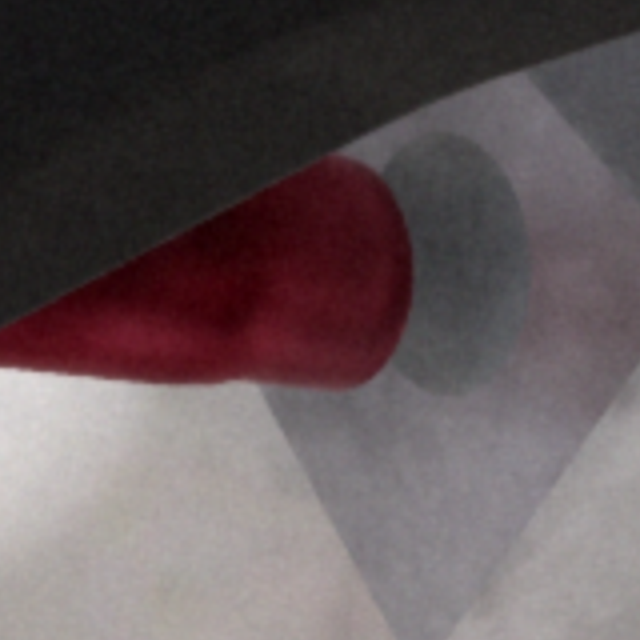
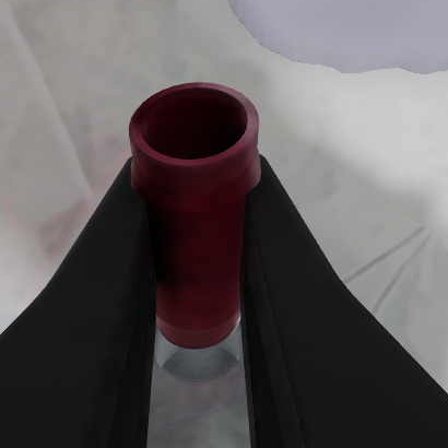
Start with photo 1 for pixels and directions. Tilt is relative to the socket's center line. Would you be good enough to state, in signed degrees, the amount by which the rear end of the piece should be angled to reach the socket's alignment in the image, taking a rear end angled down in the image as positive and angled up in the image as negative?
+2.2°
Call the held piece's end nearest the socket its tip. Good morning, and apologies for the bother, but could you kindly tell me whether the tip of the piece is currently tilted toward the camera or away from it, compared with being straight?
Away
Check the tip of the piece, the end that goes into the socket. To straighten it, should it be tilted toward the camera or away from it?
Toward the camera
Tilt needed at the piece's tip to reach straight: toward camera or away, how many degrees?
Toward, 3.8°
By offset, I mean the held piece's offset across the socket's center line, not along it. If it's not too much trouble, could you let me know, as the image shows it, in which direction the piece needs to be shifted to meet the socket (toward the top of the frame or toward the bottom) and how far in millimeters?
Toward the top of the frame, 1 mm
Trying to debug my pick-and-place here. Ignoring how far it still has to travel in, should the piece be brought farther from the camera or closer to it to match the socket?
Closer
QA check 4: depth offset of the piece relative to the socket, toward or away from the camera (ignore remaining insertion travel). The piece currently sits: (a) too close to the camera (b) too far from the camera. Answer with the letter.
b
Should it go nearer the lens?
Yes
